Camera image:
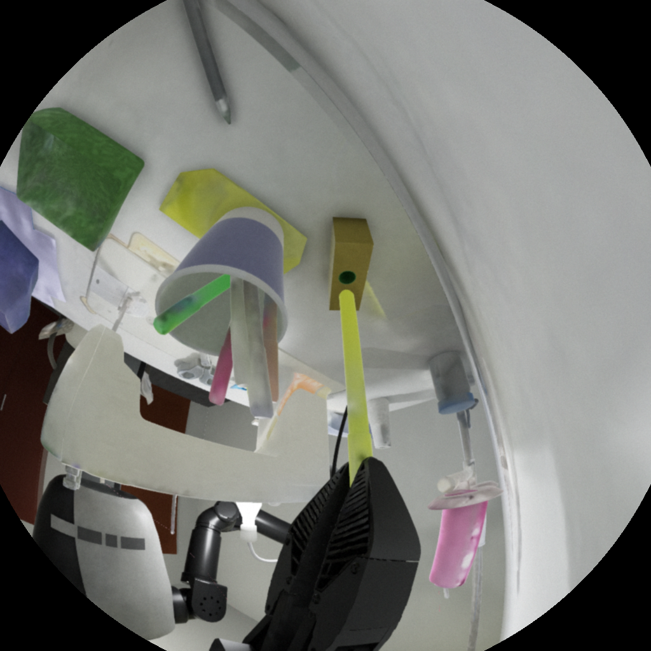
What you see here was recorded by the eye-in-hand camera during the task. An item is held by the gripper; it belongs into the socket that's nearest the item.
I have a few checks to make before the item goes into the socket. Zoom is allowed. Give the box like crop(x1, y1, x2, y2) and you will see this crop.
crop(290, 250, 390, 350)
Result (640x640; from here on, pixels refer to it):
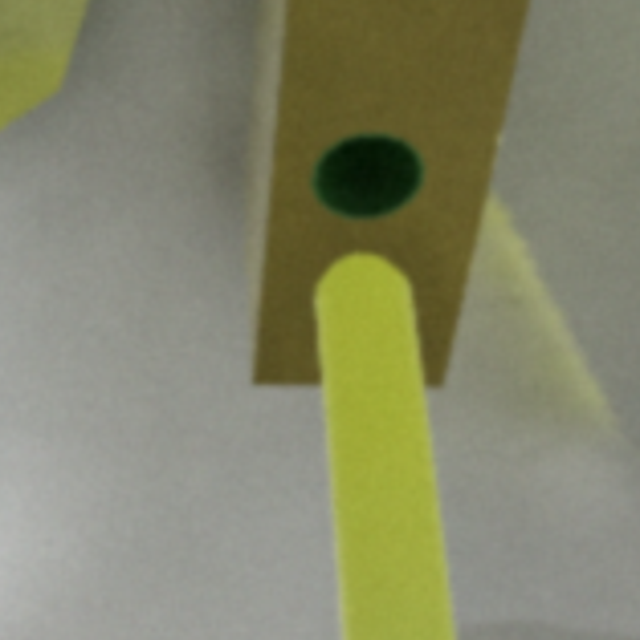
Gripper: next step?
Shift the item 2.4 mm right and 4.3 mm away from the camera. Then guide it straight in.
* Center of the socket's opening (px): x=367, y=177
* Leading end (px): x=360, y=276
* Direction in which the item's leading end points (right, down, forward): [-0.02, -0.80, 0.60]
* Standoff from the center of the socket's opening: 21.2 mm
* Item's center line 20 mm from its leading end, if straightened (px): x=374, y=409
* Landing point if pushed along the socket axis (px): x=345, y=154
